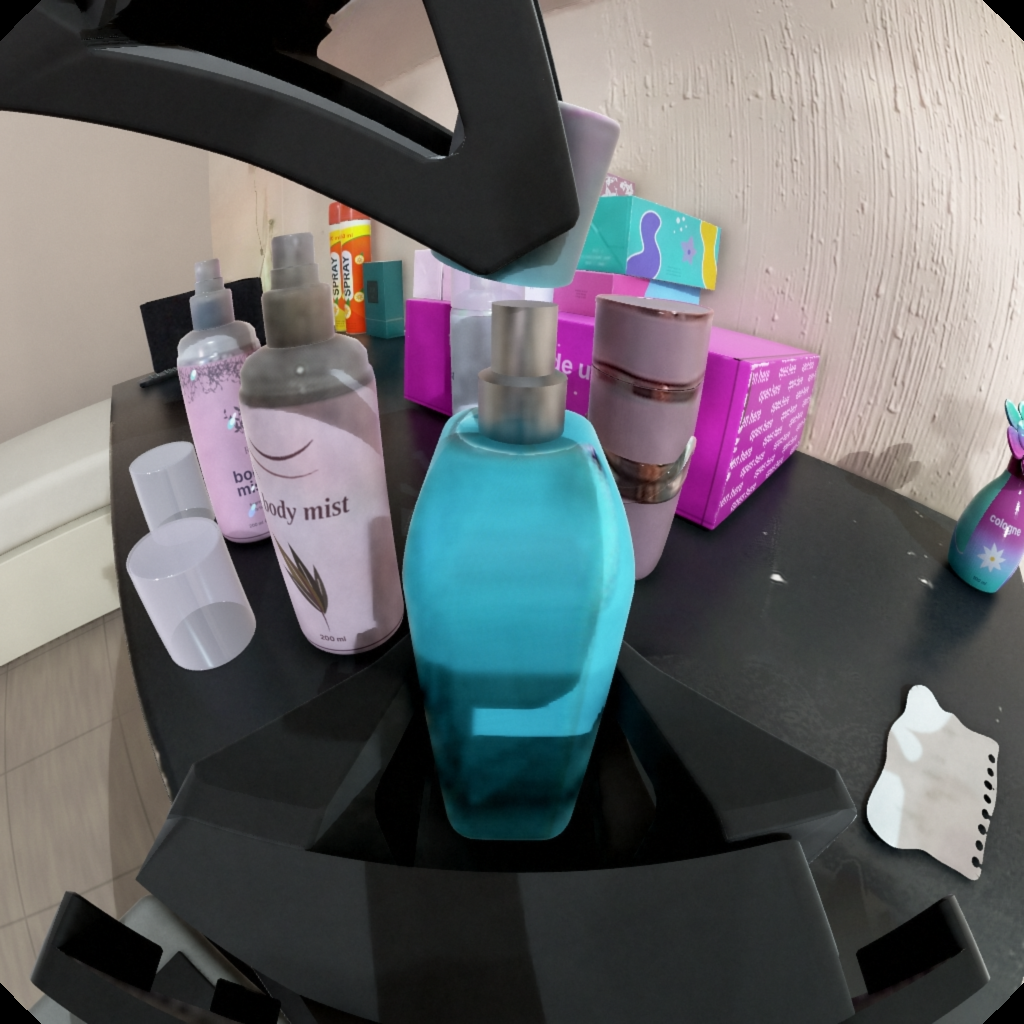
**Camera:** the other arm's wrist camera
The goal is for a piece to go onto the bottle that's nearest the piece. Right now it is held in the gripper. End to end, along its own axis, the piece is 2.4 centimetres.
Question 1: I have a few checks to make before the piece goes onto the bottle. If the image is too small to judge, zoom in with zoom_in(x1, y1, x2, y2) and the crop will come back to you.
zoom_in(410, 130, 620, 340)
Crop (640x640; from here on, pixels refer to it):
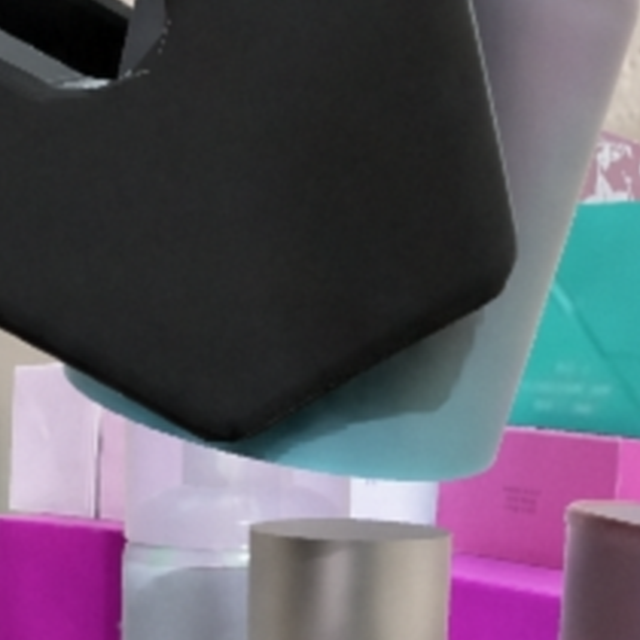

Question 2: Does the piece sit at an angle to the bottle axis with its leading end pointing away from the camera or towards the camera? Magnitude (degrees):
14 deg away

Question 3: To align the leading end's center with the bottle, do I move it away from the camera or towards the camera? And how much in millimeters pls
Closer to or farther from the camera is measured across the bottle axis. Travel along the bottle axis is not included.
1 mm away

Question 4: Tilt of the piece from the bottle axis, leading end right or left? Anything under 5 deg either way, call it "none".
left

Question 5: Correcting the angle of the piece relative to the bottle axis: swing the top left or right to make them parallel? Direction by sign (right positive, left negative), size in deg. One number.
-12

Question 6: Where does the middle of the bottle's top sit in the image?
[350, 528]

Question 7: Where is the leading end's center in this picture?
[282, 397]

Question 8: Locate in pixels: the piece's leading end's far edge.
[297, 349]

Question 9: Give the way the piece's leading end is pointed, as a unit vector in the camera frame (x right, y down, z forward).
[-0.23, 0.68, 0.70]

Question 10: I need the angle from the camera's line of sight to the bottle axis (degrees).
83

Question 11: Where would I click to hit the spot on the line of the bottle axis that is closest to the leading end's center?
[353, 398]

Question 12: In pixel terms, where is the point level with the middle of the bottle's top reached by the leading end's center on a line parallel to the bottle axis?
[280, 528]
